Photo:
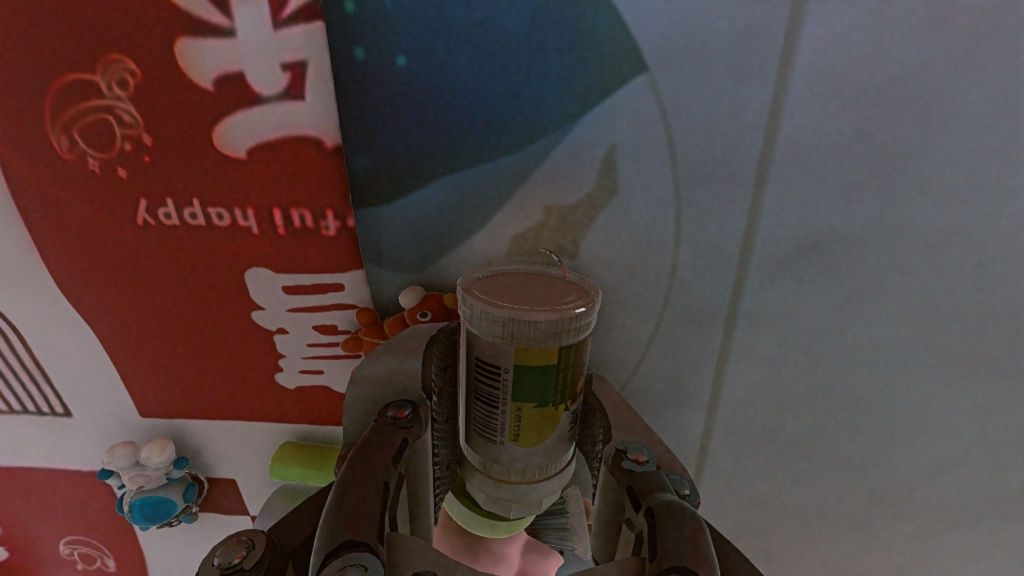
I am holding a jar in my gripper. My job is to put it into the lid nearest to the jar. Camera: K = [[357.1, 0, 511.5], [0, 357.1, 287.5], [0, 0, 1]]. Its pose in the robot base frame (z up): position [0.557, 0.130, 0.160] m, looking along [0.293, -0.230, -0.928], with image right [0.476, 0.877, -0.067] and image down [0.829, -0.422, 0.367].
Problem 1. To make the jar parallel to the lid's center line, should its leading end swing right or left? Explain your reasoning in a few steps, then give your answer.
Leading end at (514, 470)
50 mm back along its center line: (523, 353)
If it were straight, that would be at (559, 361)
The difference has a component of 36.8 px left
At about 3.16 px/mm, that's 36.8 / 3.16 = 11.6 mm
Its rear end leans asin(11.6 / 50) = 13° that way, so its leading end points right
=> left
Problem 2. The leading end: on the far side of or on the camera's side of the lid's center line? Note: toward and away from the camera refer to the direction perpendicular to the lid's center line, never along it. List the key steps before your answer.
Leading end at (514, 470), lid at (496, 466)
Gap along the axis ≈ 6.6 mm
Pushed straight in, it lands at (508, 483)
Its miss has a component of 9.3 px towards the camera
Scale that way ≈ 2.14 px/mm
Offset = 9.3 / 2.14 = 4.3 mm
=> camera's side
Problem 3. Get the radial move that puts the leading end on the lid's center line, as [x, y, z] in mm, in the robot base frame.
[-4.0, -4.0, -5.8]
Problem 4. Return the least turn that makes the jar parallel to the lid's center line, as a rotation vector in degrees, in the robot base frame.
[1, 1, -14]
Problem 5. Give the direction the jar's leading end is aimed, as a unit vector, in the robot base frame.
[0.85, -0.53, 0.02]
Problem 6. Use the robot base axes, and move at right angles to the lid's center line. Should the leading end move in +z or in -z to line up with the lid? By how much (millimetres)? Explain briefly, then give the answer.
Move right ≈ -6.8 mm, along [0.69, 0.68, 0.23]
Move away from the camera ≈ 4.3 mm, along [0.17, 0.16, -0.97]
z: -6.8 × 0.23 + 4.3 × -0.97 = -5.7 mm
=> -z, 5.7 mm
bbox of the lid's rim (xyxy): [447, 428, 541, 515]
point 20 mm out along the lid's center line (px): (511, 428)
